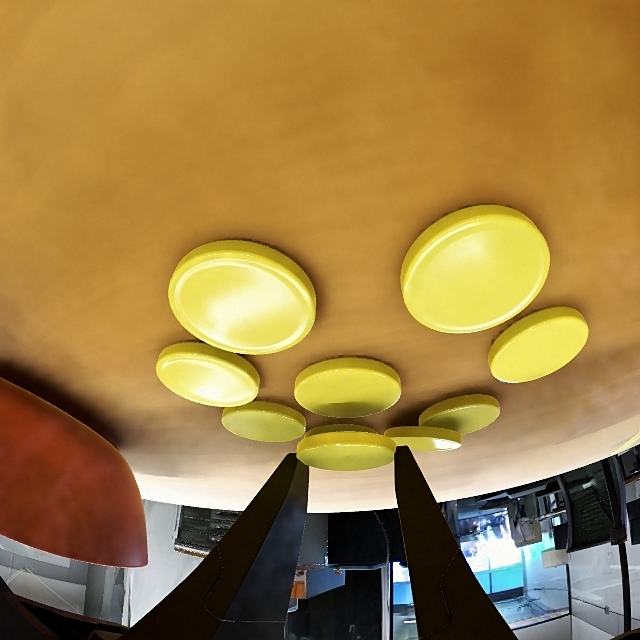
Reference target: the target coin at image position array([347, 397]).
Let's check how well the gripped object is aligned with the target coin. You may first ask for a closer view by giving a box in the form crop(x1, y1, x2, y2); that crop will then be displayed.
crop(270, 340, 440, 510)
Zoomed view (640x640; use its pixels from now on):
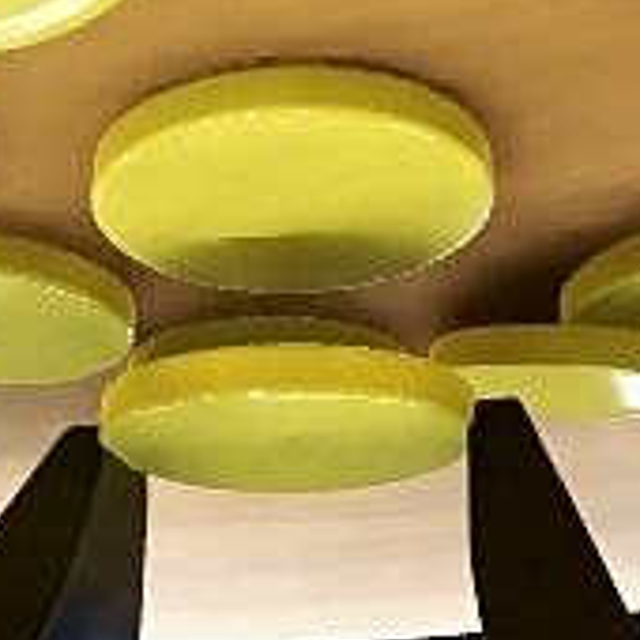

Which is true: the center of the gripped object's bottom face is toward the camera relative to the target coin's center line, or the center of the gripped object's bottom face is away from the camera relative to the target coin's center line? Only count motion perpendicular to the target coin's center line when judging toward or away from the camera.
Away

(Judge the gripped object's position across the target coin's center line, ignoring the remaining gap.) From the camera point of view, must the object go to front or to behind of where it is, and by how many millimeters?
To front, 13.1 mm

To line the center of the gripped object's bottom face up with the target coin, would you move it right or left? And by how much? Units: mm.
0.4 mm right

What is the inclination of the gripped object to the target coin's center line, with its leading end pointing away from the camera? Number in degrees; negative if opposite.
-0.4
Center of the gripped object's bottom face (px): (289, 405)
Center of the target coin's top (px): (292, 217)
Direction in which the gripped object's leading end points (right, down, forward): [0.04, -0.77, 0.64]
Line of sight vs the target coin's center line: 63.3°
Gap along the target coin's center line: 9.7 mm
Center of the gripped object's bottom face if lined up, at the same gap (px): (294, 345)
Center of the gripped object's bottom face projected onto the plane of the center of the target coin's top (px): (288, 290)
